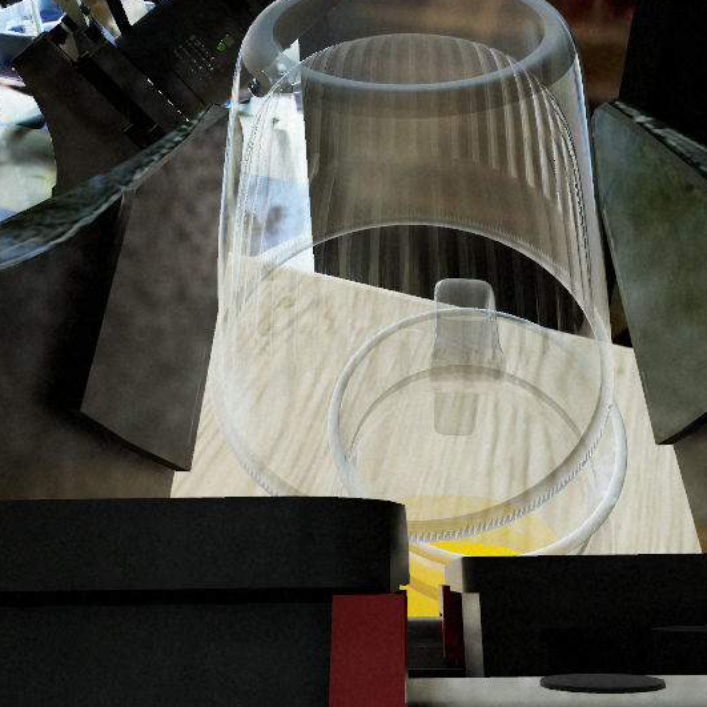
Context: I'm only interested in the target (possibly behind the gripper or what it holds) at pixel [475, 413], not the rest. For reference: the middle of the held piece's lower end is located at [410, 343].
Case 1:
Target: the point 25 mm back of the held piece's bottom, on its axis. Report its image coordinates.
[410, 259]
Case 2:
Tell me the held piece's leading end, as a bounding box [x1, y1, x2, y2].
[210, 220, 613, 546]
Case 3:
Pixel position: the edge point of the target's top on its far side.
[476, 305]
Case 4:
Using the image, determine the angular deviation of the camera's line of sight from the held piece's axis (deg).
42.0
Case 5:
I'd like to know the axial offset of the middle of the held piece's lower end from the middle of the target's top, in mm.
32.4
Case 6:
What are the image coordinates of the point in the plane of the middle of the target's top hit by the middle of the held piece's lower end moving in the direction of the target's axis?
[409, 436]
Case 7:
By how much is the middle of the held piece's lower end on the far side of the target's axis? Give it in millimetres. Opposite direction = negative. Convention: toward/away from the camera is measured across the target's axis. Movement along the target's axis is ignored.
-8.7
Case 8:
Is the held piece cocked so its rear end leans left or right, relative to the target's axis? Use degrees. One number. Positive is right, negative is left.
-1.0
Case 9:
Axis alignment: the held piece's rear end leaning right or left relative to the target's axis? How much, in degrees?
1.0° left
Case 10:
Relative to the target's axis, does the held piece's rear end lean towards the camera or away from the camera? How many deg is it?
0.8° towards
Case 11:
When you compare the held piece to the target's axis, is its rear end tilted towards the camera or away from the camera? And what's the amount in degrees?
0.8° towards
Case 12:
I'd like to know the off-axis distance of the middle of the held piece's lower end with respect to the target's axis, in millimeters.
18.6
